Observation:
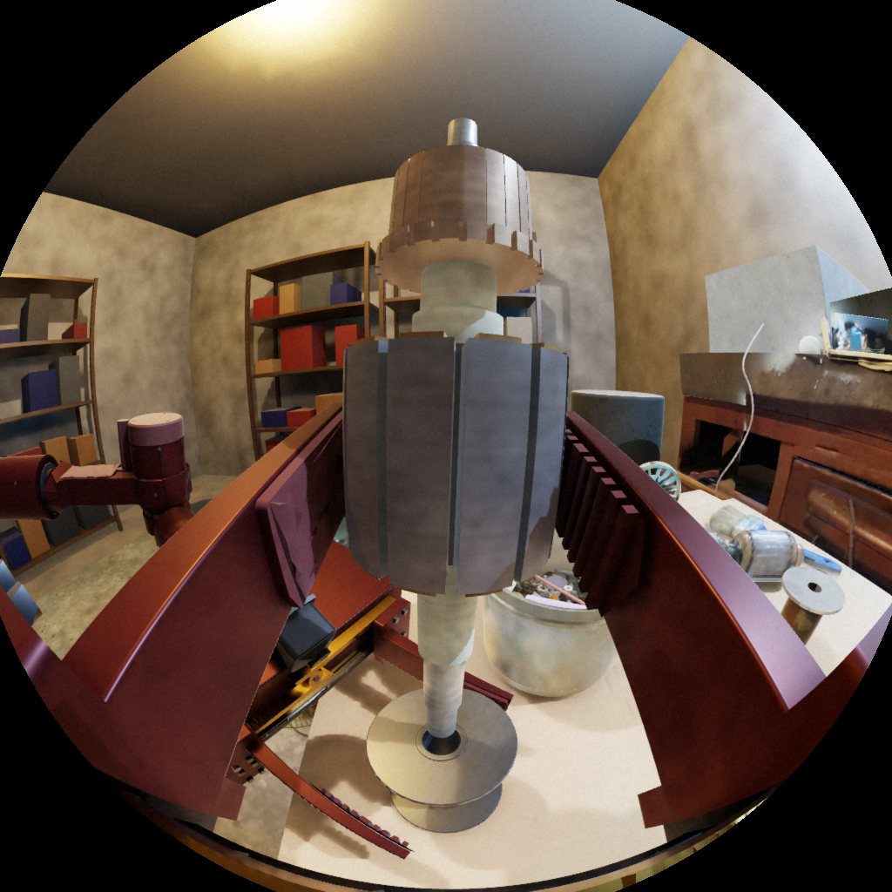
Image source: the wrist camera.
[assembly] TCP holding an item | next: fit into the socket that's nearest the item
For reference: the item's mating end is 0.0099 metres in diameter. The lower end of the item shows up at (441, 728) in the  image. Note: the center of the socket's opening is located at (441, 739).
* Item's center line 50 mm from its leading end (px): (445, 634)
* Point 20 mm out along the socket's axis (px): (439, 715)
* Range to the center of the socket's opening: 13.6 cm
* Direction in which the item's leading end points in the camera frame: [-0.03, 0.99, 0.16]
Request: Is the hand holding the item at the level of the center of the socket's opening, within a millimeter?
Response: No
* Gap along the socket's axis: 6.2 mm
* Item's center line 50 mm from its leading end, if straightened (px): (434, 641)
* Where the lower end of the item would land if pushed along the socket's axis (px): (441, 735)
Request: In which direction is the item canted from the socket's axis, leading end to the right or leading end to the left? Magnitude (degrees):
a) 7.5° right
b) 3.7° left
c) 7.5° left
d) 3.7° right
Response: b
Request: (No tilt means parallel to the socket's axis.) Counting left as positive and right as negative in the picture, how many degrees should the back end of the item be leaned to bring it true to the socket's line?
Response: 3.7°
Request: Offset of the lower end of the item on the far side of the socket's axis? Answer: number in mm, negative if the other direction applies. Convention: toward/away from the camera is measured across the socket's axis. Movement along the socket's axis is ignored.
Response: +2.0
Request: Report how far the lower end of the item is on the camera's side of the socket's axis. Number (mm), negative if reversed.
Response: -2.0
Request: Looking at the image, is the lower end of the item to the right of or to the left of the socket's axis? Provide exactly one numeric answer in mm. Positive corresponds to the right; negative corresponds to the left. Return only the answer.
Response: +0.3
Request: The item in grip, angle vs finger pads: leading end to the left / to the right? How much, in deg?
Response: Right, 0.2°
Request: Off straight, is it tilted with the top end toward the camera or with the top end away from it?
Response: Top away
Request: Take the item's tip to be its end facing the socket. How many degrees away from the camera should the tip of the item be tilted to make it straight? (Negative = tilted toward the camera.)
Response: 3.0°
